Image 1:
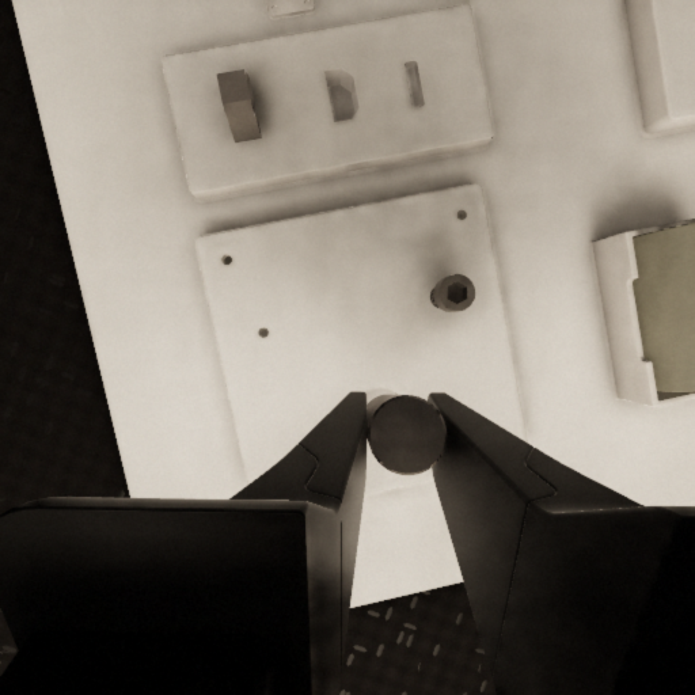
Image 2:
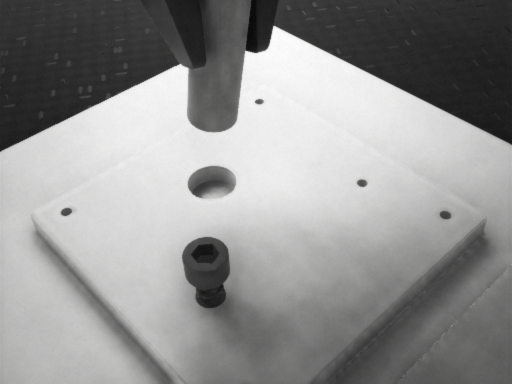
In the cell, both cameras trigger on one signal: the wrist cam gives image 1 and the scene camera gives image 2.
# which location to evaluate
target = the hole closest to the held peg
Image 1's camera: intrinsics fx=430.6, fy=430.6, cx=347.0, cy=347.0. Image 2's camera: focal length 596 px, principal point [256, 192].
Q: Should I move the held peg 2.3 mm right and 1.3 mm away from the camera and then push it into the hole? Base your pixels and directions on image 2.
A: No. That move goes the wrong way. Tilt the held peg's tail end 7° left and 7° away from the camera, pivoting on its leading end. Shift the held peg 2.3 mm left and 1.3 mm away from the camera. Then slide it straight in.
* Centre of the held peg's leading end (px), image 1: [387, 419]
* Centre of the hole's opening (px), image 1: [379, 408]
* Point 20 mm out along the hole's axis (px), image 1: [387, 419]
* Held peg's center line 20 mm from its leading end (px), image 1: [393, 424]
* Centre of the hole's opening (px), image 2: [212, 181]
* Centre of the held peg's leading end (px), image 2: [212, 115]
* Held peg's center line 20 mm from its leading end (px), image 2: [215, 65]
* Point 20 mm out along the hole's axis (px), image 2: [207, 138]
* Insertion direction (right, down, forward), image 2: [0.03, 0.72, 0.70]
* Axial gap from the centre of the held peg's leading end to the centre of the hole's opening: 30.0 mm
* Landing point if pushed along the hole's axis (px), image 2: [218, 183]
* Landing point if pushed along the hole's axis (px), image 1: [376, 402]
